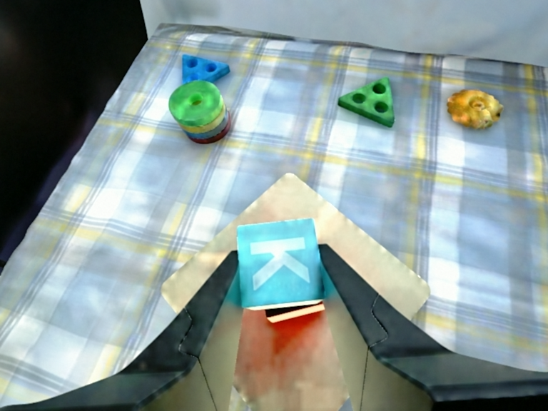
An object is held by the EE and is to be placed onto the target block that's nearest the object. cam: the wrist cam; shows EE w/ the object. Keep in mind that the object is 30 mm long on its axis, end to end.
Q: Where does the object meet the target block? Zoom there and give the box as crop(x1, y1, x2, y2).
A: crop(220, 190, 400, 370)
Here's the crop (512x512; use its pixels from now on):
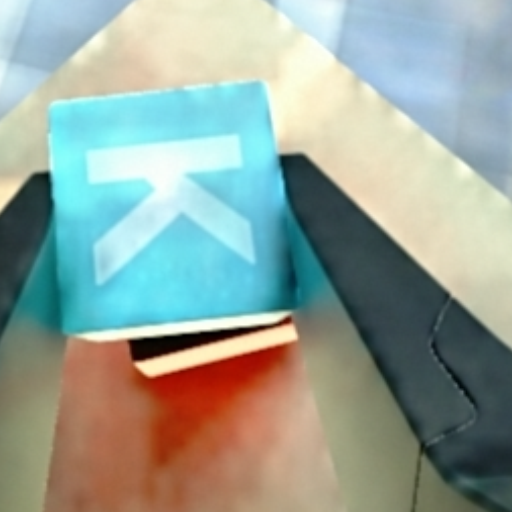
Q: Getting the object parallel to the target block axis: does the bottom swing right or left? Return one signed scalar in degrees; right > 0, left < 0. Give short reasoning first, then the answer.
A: Bottom at (175, 235)
30 mm back along its center line: (168, 201)
If it were straight, that would be at (164, 183)
The difference has a component of 3.3 px right
At about 7.97 px/mm, that's 3.3 / 7.97 = 0.4 mm
Its upper end leans asin(0.4 / 30) = 1° that way, so its bottom points left
Answer: 1
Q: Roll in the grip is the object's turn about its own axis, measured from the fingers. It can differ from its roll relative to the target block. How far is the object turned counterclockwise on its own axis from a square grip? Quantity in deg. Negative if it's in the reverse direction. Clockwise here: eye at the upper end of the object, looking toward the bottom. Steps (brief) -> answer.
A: Across its bottom, its midline runs from (84, 244) to (266, 225)
Square in the fingers, that would run from (84, 241) to (267, 228)
So it's rolled about 2° counterclockwise
Answer: 2
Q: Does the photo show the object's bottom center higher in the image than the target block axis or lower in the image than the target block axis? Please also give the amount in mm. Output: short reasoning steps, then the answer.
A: Bottom at (175, 235), target block at (200, 248)
Gap along the axis ≈ 4.0 mm
Pushed straight on, it lands at (176, 240)
Its miss has a component of 8.6 px up in the image
Scale that way ≈ 6.23 px/mm
Offset = 8.6 / 6.23 = 1.4 mm
Answer: Higher, 1.4 mm
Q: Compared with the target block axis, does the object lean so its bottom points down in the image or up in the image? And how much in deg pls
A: Up, 4°
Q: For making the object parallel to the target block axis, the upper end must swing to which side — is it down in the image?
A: No
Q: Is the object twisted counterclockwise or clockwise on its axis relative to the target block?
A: Clockwise
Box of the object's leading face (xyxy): [78, 135, 280, 341]
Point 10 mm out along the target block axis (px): (199, 235)
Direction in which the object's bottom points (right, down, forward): [0.05, 0.35, 0.93]
